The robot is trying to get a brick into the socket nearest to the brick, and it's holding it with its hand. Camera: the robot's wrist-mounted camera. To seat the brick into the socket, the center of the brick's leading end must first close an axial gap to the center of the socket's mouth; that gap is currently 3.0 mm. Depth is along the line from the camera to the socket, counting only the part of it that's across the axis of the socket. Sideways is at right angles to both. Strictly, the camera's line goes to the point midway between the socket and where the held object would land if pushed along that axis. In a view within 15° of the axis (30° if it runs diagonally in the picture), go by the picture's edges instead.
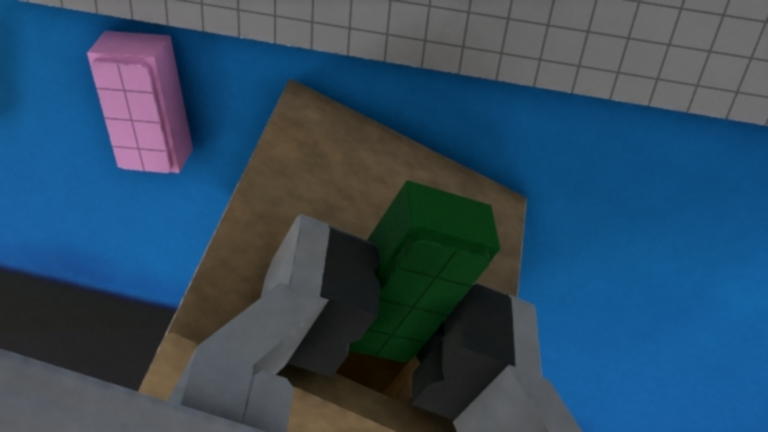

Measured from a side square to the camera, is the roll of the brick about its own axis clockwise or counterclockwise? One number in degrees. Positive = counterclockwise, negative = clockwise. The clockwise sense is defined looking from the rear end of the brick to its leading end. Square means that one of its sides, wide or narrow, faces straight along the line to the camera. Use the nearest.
32
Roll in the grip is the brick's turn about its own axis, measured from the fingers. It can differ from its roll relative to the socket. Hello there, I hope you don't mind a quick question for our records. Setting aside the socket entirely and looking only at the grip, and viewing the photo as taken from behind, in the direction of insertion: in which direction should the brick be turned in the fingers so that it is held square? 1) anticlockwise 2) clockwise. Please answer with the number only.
2
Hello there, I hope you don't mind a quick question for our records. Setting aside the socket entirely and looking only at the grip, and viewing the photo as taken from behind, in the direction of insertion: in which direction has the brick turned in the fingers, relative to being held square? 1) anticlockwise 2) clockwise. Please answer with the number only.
1
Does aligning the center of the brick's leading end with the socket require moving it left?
No
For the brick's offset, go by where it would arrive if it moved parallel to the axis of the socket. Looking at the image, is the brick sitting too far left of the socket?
Yes
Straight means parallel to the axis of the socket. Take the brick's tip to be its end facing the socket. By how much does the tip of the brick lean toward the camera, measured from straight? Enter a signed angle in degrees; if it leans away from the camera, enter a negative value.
2°
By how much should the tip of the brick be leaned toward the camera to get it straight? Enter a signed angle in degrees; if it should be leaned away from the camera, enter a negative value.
-2°
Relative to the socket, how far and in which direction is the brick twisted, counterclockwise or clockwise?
It's twisted 15° counterclockwise.
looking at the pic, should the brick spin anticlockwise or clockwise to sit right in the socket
clockwise
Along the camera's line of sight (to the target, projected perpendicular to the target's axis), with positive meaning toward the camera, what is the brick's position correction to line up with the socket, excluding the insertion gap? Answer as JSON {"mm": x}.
{"mm": 1}
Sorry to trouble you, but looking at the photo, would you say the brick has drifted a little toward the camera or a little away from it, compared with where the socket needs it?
away
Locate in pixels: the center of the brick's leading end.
(369, 334)
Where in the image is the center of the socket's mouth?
(371, 353)
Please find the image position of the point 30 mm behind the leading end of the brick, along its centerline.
(449, 225)
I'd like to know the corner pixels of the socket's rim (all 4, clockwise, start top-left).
(333, 302), (423, 344), (411, 407), (314, 363)
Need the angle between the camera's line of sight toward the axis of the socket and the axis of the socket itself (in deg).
42 degrees
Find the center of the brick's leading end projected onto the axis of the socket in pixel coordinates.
(378, 344)
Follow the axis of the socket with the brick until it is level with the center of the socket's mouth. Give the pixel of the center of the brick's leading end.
(362, 343)
